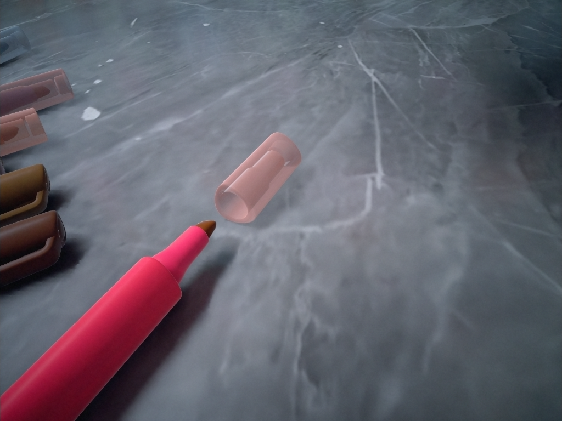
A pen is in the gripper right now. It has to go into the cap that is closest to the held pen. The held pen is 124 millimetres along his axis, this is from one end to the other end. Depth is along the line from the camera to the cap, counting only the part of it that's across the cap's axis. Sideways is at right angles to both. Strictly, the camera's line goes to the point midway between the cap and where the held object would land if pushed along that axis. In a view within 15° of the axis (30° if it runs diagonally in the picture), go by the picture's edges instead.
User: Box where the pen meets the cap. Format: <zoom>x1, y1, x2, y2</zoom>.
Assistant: <zoom>170, 180, 290, 300</zoom>
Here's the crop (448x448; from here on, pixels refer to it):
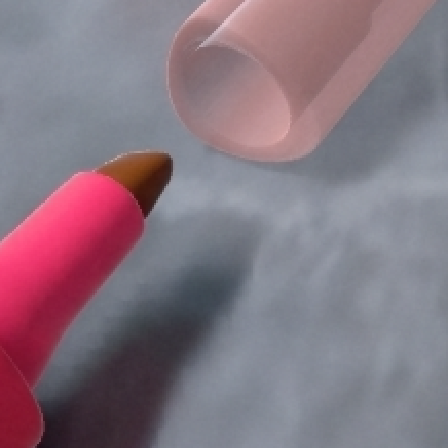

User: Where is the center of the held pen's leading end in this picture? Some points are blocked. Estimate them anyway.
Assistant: x=163, y=154

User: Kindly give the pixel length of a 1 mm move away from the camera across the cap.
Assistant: 7.1

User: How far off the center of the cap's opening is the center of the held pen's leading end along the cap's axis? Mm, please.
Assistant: 10.8 mm

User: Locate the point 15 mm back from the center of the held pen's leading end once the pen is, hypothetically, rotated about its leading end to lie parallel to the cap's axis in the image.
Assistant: x=55, y=270

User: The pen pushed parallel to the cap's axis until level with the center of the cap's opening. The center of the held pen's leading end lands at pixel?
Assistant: x=232, y=78

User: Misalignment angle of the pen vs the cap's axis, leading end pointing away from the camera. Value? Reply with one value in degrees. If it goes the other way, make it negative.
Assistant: 0

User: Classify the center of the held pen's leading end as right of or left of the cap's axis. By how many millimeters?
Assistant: 1.3 mm left

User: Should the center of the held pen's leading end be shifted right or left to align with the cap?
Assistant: right

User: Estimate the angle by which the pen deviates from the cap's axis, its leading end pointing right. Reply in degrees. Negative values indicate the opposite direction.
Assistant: 1

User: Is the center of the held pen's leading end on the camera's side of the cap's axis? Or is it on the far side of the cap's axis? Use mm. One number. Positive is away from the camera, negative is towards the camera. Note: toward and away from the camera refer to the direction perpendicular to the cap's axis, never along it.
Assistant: -1.7

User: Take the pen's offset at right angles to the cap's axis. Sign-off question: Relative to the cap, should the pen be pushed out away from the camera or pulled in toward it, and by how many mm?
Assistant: Out away from the camera, 1.7 mm
